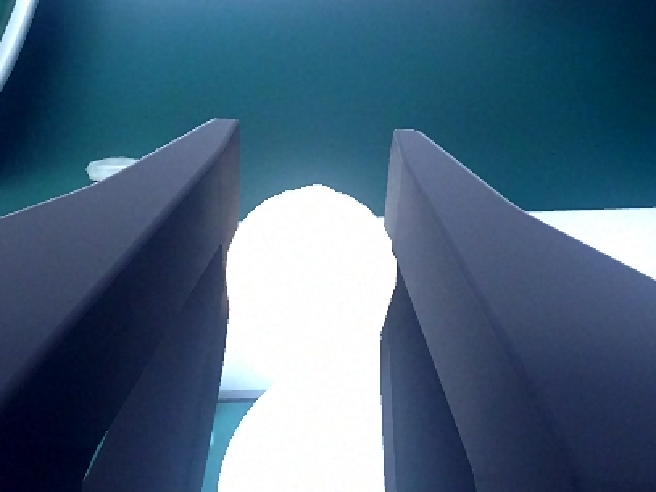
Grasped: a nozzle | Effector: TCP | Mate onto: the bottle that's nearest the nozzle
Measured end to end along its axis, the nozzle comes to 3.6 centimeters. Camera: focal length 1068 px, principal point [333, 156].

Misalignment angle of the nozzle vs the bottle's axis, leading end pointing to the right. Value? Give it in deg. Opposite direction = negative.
-2
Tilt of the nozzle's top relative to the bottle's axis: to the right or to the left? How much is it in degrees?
right, 2 degrees
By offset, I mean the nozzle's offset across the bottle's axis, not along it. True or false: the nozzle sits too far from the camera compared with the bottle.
True
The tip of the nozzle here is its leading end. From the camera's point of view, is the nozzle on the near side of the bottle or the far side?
The far side.
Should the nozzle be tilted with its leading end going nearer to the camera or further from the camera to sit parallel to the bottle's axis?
nearer
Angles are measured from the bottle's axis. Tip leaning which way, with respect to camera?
Away from the camera.
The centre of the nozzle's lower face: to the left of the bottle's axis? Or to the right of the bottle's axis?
left
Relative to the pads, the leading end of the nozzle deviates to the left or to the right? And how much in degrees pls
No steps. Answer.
right, 1 degree
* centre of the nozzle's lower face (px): [307, 310]
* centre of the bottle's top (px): [377, 412]
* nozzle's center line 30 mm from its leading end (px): [305, 226]
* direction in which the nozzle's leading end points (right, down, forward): [-0.02, 0.37, 0.93]
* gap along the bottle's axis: 19 mm
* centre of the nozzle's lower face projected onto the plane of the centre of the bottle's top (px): [315, 386]
